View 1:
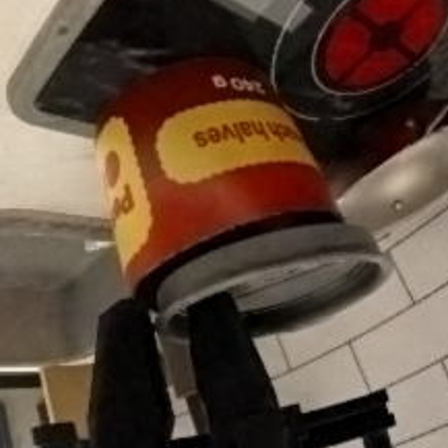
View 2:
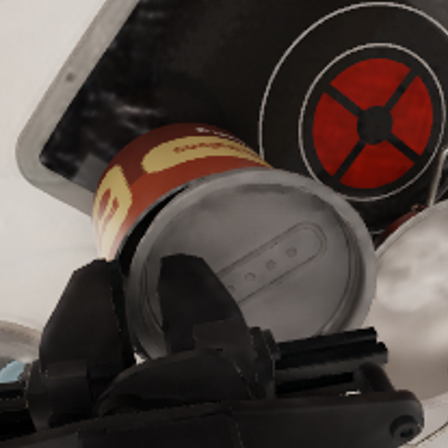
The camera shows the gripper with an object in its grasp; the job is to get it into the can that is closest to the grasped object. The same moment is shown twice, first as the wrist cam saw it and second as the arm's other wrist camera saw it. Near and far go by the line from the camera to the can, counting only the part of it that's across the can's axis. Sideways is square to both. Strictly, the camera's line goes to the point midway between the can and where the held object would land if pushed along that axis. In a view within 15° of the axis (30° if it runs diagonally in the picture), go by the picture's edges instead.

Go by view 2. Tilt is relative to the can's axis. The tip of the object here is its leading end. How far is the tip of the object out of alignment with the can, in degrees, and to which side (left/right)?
6 degrees, right
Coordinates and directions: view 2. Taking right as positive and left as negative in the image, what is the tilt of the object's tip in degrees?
6°
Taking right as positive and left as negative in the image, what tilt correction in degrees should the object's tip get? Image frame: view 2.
-6°
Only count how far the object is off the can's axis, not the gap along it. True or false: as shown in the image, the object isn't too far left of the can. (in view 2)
True
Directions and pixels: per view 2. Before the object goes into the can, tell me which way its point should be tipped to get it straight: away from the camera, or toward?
Toward
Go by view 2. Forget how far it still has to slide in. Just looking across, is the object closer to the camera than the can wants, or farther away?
closer
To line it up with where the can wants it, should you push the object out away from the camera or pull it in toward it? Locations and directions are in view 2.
Push out
